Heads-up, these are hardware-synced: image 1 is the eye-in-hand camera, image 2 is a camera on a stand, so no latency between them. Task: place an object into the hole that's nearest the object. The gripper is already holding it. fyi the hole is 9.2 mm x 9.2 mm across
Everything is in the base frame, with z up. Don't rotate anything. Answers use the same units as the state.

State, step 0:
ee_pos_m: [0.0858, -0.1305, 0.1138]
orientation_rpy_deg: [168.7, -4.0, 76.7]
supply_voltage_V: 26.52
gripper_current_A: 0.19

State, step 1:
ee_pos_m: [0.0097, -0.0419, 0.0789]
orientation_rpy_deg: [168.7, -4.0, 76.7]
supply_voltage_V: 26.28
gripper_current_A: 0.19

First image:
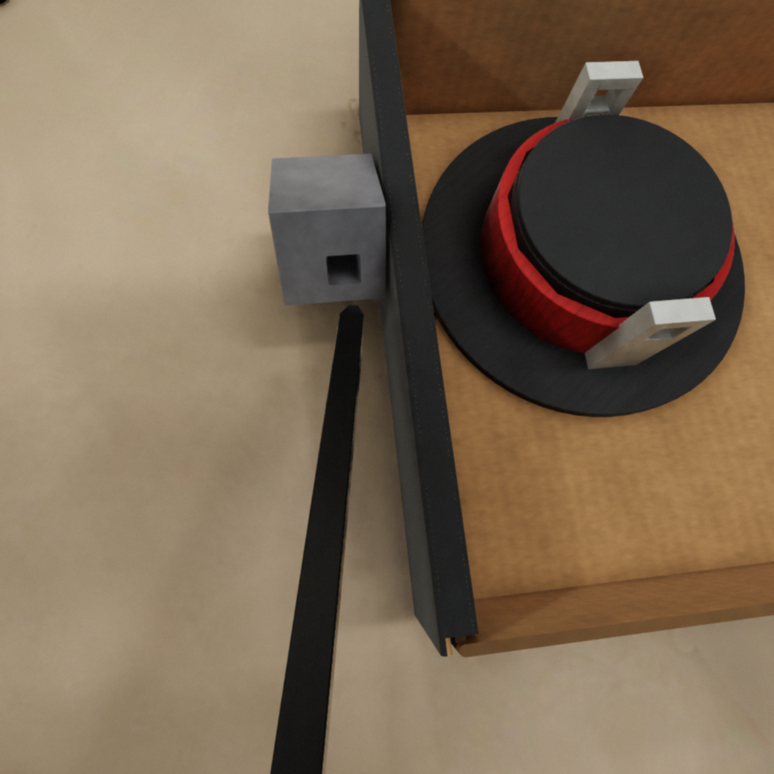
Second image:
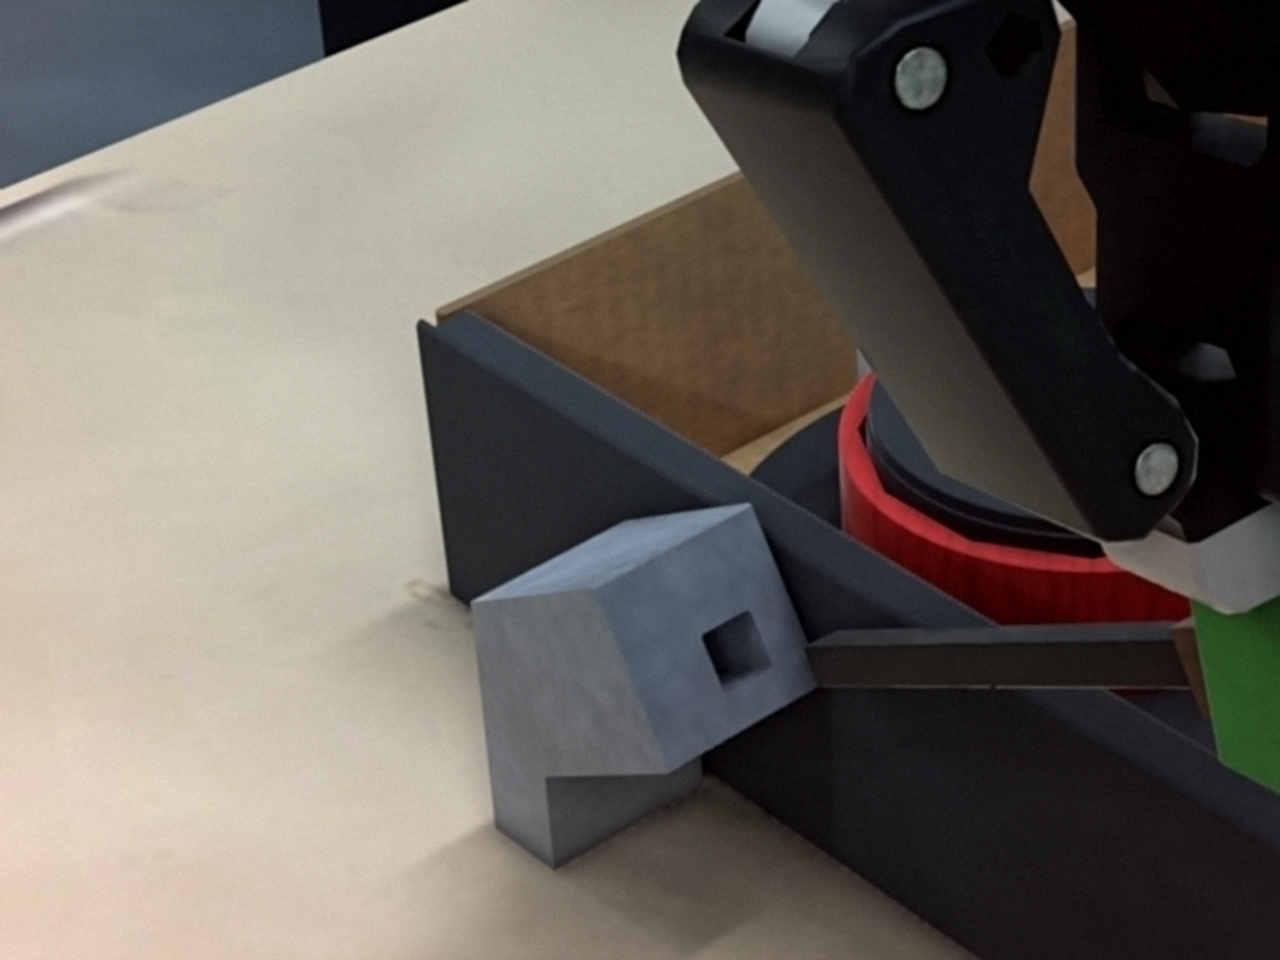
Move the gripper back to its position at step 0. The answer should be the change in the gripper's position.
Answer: [0.0761, -0.0886, 0.0349]
